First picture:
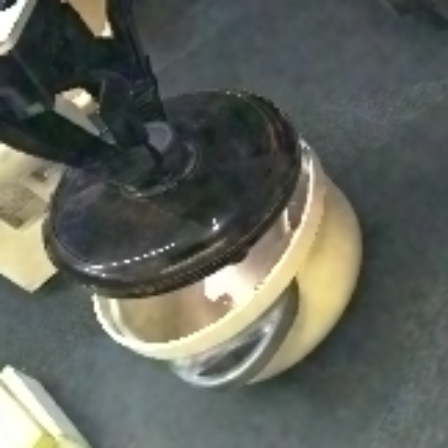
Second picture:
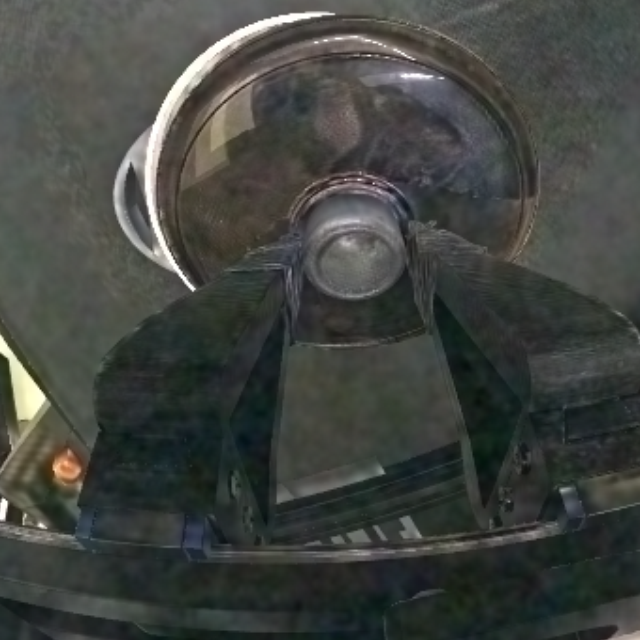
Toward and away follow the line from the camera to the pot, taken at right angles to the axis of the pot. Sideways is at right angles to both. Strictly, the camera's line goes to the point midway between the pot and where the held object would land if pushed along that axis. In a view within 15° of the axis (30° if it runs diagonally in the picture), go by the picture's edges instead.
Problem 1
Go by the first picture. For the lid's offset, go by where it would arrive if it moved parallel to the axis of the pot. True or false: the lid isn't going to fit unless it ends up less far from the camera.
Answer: True
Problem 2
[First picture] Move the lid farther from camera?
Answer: No
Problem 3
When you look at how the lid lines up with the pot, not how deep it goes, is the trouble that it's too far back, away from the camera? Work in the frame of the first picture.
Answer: Yes
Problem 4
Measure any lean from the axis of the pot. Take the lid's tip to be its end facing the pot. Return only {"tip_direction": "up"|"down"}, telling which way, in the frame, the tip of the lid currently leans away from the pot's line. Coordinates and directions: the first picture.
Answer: {"tip_direction": "down"}
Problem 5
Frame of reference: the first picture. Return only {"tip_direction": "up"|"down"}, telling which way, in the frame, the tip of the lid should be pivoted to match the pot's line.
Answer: {"tip_direction": "up"}
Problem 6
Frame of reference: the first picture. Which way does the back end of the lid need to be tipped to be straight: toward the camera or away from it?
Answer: The back end needs to be tipped away from the camera.
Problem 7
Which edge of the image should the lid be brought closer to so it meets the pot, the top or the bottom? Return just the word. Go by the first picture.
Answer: bottom
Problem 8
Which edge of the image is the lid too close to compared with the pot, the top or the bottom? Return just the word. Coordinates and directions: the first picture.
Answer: top
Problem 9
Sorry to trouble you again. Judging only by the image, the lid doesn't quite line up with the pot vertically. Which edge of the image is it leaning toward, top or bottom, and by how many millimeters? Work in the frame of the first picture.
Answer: Top, 5 mm
